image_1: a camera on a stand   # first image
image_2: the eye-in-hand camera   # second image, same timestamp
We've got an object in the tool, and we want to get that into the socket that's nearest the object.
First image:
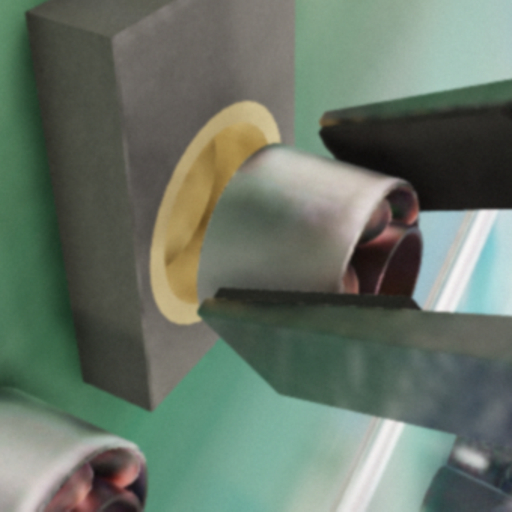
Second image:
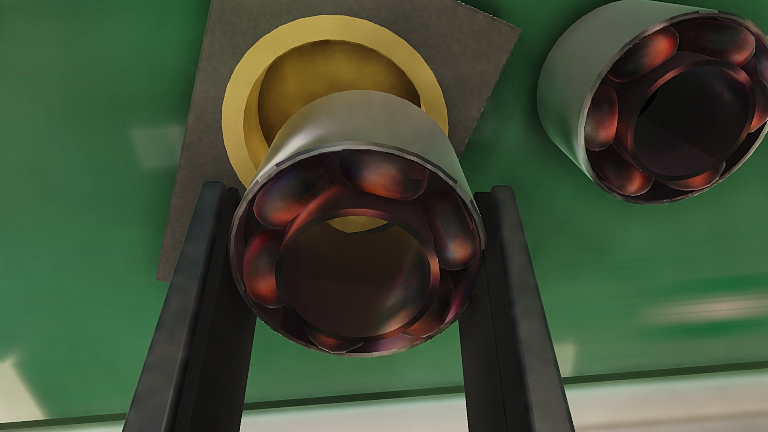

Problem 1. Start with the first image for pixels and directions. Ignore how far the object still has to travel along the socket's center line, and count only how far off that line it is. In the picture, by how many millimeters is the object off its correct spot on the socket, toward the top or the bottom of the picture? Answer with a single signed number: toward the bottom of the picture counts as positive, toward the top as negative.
+3 mm
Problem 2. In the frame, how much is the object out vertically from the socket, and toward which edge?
3 mm, toward the bottom edge
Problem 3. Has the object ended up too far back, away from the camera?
No
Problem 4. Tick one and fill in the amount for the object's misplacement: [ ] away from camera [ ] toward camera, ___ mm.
Toward camera, 10 mm
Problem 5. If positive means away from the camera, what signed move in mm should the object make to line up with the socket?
+10 mm
